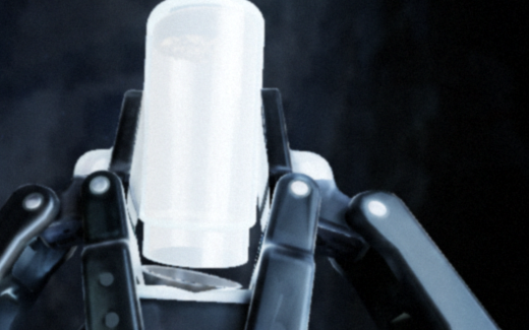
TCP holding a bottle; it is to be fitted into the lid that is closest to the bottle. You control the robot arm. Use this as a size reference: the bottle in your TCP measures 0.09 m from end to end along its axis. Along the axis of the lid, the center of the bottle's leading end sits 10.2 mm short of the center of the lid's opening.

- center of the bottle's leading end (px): x=194, y=255
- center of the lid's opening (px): x=190, y=276
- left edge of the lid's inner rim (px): x=144, y=267
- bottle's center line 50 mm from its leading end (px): x=200, y=120
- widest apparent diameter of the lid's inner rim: 96 px
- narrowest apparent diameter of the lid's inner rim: 12 px
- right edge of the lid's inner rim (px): x=238, y=285
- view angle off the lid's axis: 83°
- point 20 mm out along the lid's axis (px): x=198, y=229
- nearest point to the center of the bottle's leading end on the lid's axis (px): x=194, y=252
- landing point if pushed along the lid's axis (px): x=190, y=283
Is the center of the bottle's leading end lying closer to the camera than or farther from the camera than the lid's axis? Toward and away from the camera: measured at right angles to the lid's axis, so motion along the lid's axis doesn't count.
closer
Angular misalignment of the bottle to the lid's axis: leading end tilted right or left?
right
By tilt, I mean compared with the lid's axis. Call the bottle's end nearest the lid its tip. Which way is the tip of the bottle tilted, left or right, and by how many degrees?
Right, 7 degrees
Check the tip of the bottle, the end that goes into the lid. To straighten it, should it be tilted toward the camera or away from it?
Toward the camera
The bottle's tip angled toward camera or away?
away
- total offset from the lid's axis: 22.6 mm
